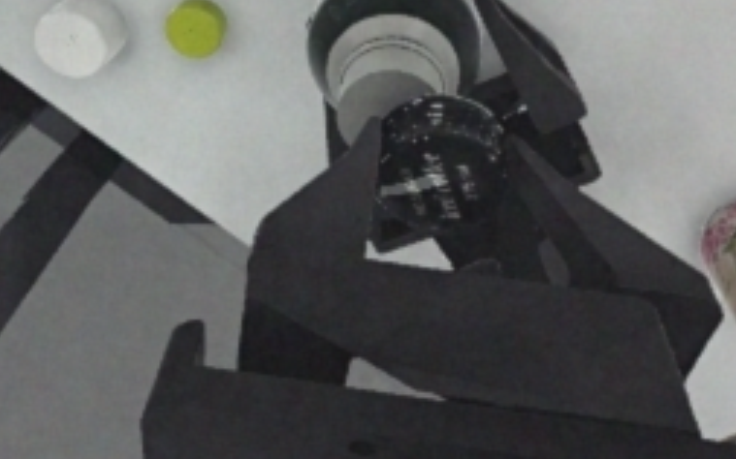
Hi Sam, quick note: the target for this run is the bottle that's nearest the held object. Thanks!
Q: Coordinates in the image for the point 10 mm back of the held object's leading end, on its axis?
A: (438, 163)

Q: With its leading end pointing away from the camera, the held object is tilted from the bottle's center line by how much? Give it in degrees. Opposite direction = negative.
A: -10

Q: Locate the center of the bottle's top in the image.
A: (390, 118)

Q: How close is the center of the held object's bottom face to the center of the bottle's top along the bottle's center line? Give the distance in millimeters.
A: 4 mm

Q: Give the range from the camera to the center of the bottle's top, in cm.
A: 19.9 cm

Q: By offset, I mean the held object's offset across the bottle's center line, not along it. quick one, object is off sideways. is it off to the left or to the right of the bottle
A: to the right

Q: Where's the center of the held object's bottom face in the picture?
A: (437, 139)

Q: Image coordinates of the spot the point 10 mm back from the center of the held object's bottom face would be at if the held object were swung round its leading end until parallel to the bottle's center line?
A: (439, 159)

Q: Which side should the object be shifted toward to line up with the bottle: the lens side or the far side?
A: the lens side

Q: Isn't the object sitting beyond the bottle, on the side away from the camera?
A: Yes

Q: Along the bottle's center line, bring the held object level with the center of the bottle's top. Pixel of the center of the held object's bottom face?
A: (437, 131)
